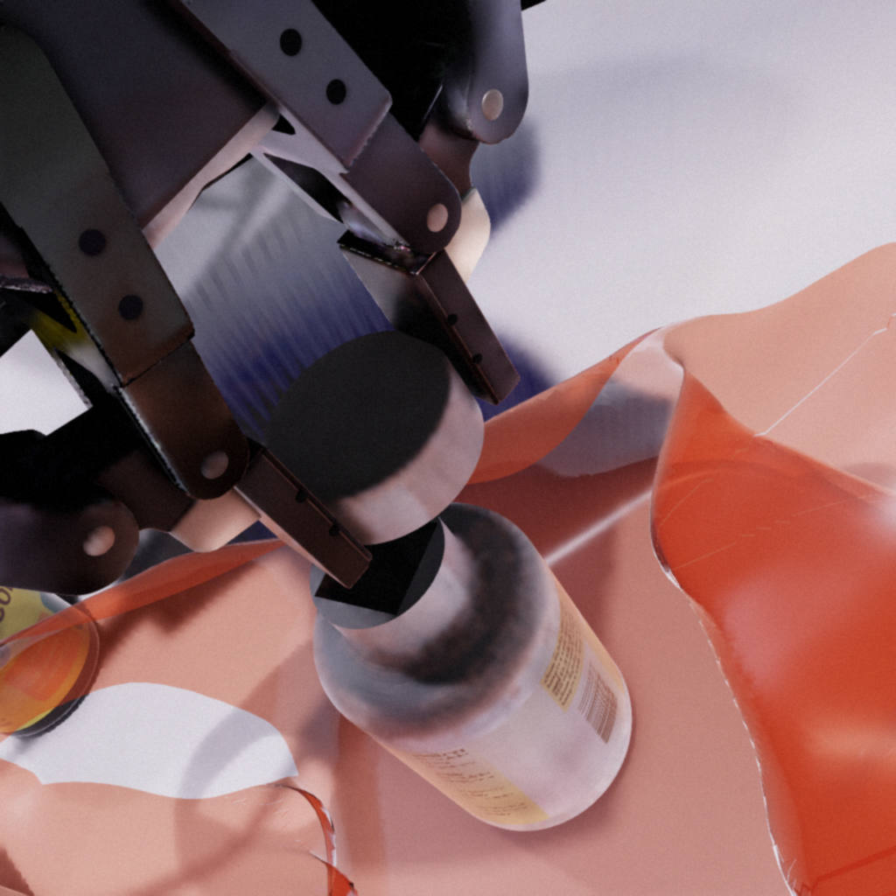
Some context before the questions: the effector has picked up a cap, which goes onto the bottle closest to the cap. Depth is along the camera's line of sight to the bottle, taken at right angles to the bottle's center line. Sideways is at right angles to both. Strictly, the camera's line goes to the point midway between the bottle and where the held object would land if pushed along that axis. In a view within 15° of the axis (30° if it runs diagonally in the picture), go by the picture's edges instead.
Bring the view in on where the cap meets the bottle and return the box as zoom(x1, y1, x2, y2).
zoom(130, 350, 600, 820)
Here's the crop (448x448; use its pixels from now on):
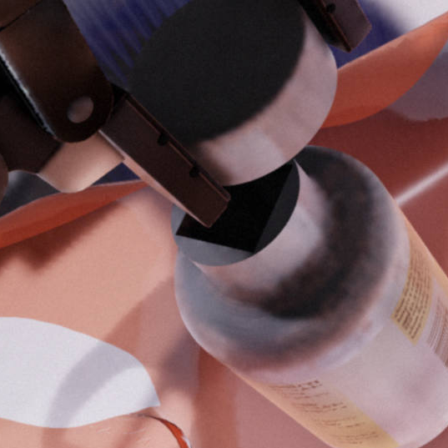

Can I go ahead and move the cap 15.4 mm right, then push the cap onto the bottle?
No. That move goes the wrong way. Move the cap 15.4 mm left. Then guide it straight on.

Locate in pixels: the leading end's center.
(247, 101)

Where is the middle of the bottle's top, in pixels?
(233, 199)

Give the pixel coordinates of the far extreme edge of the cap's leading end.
(205, 55)

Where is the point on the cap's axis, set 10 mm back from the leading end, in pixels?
(223, 72)

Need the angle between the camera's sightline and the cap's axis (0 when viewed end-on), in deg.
46.8°

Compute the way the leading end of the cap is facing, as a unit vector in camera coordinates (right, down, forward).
[0.42, 0.57, 0.71]

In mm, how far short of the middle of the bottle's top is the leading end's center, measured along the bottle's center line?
18.0 mm

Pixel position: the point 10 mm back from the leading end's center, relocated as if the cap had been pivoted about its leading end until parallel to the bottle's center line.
(224, 71)

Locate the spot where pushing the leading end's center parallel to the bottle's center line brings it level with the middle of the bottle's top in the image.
(285, 149)

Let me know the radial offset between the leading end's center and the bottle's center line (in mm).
15.4 mm
